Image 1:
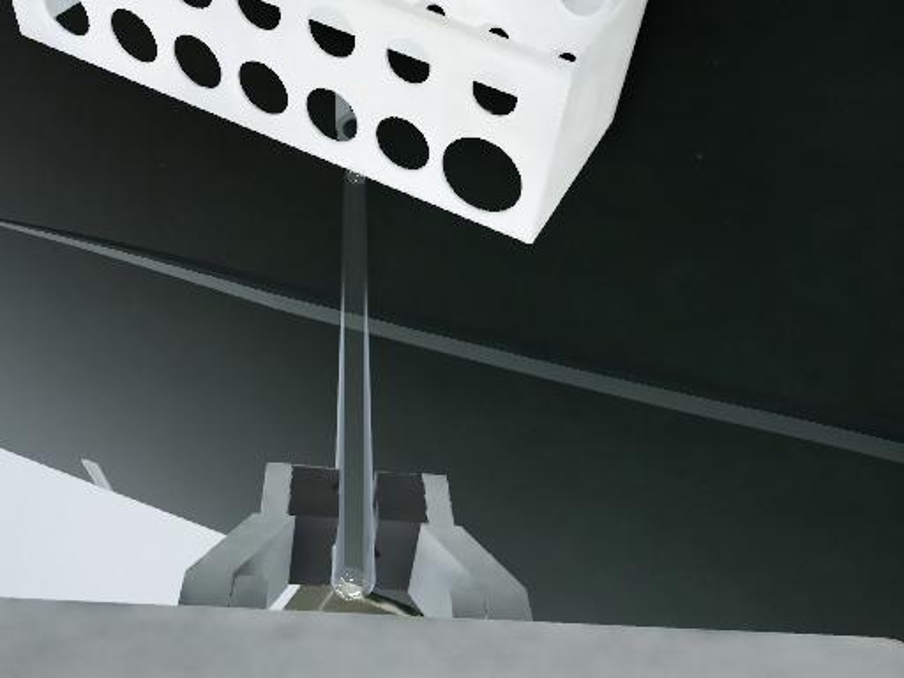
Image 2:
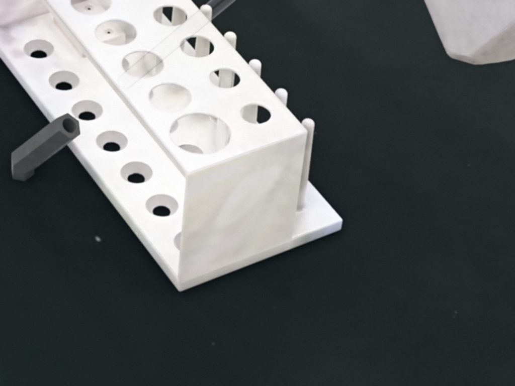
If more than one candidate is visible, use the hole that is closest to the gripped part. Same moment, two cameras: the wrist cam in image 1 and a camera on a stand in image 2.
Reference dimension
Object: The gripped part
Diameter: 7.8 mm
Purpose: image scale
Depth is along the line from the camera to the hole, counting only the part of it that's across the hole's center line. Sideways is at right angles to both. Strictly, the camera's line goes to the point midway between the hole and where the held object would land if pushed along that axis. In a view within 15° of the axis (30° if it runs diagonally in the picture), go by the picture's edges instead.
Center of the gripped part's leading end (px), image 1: x=354, y=173
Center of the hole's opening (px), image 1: x=353, y=129
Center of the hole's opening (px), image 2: x=69, y=125
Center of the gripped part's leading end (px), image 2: x=122, y=84
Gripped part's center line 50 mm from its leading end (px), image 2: x=175, y=39
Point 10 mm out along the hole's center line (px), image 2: x=79, y=117
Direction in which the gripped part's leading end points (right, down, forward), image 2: [-0.57, 0.39, 0.72]
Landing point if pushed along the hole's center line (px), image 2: x=69, y=124
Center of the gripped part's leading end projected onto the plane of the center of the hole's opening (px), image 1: x=352, y=128
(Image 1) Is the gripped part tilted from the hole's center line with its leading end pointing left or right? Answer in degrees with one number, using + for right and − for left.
+1
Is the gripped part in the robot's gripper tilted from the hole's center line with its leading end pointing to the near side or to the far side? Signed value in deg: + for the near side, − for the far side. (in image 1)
+1
